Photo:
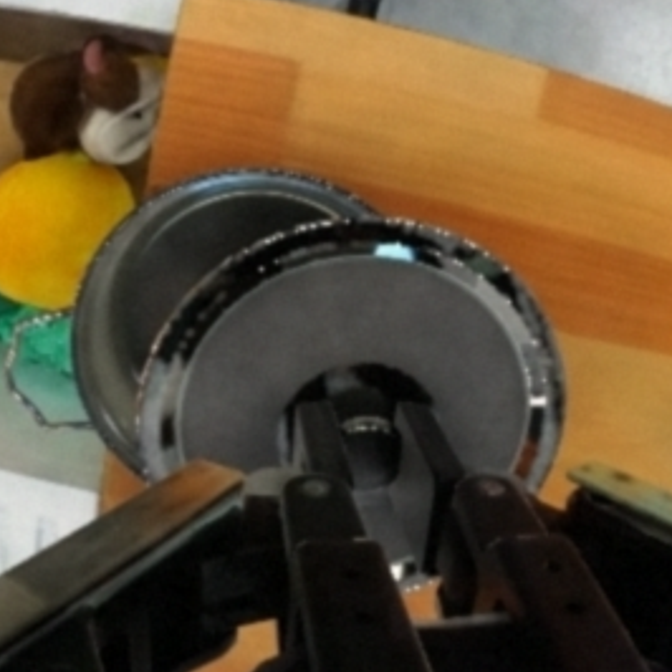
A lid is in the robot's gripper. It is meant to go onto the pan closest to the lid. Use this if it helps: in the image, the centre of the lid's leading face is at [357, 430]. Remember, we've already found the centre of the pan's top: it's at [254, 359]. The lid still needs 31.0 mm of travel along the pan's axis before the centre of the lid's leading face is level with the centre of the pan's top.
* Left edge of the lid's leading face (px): [139, 444]
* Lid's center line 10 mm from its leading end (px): [363, 452]
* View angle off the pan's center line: 22°
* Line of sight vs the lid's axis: 30°
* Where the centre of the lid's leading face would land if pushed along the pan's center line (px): [347, 377]
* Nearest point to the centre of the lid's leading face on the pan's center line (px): [249, 410]
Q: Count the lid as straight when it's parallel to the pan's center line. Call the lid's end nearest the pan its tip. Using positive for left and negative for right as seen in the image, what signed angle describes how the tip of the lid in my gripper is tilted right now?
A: 3°
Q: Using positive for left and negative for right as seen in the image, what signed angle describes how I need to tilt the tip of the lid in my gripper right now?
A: -3°
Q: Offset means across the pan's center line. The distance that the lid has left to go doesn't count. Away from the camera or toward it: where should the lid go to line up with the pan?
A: Toward it
